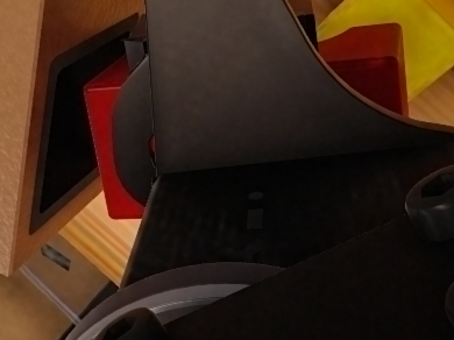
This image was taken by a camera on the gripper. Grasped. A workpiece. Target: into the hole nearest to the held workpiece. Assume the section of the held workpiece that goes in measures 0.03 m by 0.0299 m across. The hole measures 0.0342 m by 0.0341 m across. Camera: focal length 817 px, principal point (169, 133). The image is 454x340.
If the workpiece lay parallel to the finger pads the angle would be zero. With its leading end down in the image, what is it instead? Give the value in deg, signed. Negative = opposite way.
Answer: 0

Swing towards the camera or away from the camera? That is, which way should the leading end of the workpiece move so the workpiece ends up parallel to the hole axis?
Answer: Towards

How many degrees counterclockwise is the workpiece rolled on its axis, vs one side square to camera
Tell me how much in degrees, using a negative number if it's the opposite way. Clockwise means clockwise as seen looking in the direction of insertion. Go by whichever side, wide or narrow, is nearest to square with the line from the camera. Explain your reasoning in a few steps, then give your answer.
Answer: Across its leading end, its midline runs from (105, 65) to (129, 193)
Square to the camera, that would run from (113, 63) to (122, 198)
So it's rolled about 18° counterclockwise
Final answer: 18

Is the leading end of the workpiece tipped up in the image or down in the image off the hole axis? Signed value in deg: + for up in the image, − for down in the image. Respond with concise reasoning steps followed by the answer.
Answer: Leading end at (118, 131)
50 mm back along its center line: (349, 116)
If it were straight, that would be at (337, 210)
The difference has a component of 92.2 px up in the image
At about 4.95 px/mm, that's 92.2 / 4.95 = 18.6 mm
Its back end leans asin(18.6 / 50) = 22° that way, so its leading end points down in the image
Final answer: -22

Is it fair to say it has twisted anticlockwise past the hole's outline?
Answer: No

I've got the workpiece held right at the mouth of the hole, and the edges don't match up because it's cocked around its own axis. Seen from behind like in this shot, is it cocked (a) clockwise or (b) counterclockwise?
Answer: a

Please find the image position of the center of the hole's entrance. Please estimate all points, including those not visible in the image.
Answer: (86, 119)

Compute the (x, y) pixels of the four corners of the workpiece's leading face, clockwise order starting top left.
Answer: (79, 85), (128, 48), (149, 168), (107, 222)

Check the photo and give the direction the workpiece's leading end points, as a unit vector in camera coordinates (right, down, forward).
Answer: [-0.95, 0.06, 0.31]

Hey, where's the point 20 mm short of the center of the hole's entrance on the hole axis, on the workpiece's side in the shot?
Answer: (167, 148)

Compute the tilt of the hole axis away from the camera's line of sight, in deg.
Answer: 69°

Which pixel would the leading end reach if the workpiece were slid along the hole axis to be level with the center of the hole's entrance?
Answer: (85, 119)
